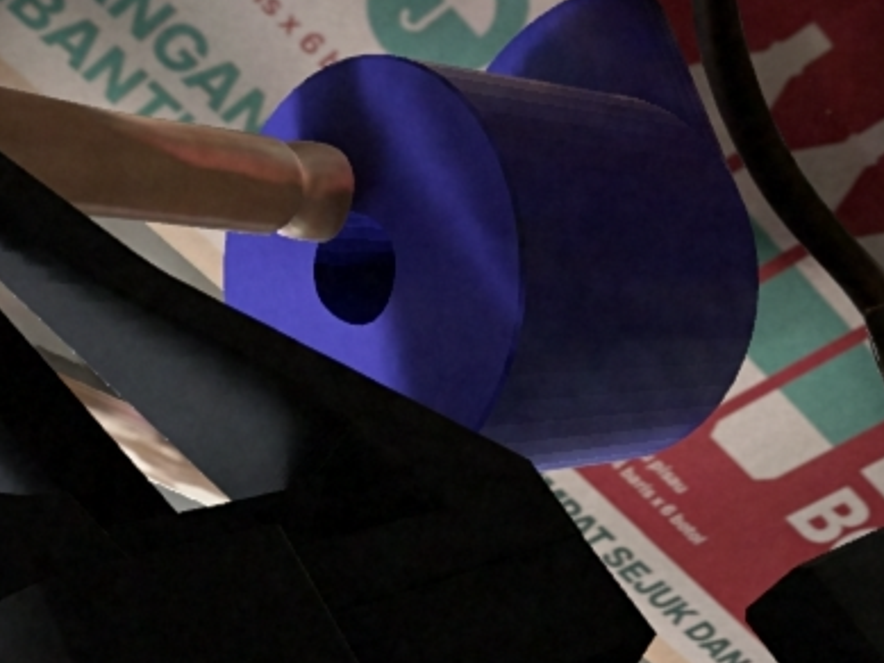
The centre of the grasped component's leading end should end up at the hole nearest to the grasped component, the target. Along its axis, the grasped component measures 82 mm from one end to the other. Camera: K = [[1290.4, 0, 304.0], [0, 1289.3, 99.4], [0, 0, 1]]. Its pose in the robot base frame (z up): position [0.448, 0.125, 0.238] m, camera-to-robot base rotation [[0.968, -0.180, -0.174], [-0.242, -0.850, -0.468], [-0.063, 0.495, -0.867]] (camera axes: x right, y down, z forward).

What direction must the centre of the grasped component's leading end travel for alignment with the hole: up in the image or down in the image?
down

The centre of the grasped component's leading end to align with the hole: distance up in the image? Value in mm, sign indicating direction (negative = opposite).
-10

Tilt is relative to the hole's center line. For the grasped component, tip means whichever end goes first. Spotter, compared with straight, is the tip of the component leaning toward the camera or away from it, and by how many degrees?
Toward the camera, 4°

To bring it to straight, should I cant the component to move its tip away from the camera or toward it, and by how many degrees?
Tip away from the camera, 4°

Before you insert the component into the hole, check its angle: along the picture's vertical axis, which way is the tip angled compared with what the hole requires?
Down

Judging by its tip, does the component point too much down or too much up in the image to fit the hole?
down

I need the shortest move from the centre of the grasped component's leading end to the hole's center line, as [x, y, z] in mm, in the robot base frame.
[1.4, -7.0, 8.7]

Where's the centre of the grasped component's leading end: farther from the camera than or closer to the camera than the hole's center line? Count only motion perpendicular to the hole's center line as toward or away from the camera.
farther

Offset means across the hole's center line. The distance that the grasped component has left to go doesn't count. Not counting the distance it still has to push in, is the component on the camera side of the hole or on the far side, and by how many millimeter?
On the far side, 5 mm.

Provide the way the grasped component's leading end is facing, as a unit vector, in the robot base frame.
[0.64, -0.60, -0.49]

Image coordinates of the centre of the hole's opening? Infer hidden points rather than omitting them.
(353, 268)

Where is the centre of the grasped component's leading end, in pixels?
(322, 192)

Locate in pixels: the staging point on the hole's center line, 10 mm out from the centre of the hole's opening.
(298, 266)

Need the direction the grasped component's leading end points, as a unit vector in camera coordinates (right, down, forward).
[0.79, 0.15, 0.59]

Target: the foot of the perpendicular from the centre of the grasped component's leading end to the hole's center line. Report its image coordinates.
(341, 267)

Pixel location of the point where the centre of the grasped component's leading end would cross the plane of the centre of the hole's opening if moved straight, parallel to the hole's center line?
(334, 193)

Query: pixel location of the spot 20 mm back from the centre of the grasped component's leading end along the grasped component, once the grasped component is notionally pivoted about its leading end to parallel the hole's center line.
(208, 184)

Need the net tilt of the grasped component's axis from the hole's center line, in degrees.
5
